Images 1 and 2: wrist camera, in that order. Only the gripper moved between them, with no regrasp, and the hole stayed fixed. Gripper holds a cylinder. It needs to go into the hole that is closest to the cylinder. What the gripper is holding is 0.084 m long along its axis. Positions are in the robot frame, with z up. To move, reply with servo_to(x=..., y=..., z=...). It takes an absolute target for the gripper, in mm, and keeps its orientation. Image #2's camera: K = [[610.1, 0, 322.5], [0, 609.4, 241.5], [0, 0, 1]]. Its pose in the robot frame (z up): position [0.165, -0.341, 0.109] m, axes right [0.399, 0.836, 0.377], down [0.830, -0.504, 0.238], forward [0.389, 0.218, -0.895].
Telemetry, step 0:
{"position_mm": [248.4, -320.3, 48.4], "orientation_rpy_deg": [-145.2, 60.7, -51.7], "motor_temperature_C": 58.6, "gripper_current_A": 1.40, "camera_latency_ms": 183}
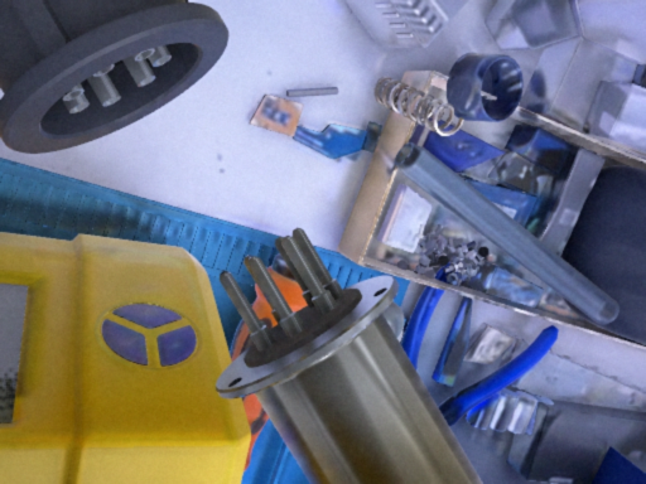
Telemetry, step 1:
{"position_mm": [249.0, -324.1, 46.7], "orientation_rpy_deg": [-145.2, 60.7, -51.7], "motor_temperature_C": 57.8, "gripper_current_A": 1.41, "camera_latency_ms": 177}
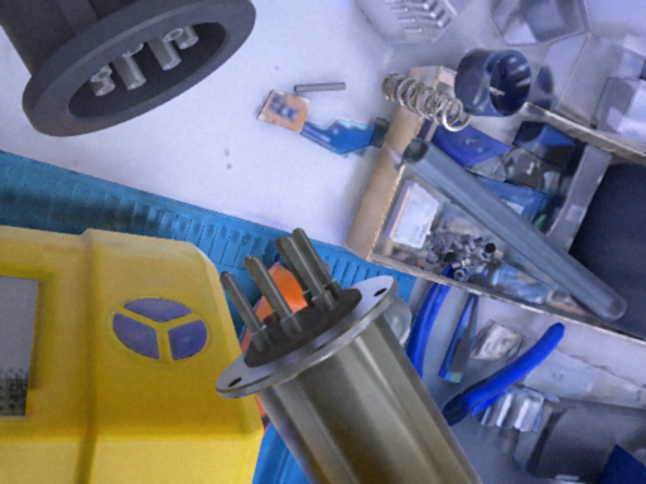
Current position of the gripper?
[249.0, -324.1, 46.7]
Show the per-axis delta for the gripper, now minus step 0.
[0.6, -3.8, -1.7]
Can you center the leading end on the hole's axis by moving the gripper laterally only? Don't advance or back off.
servo_to(x=246.6, y=-325.1, z=53.6)
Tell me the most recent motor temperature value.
57.8 C
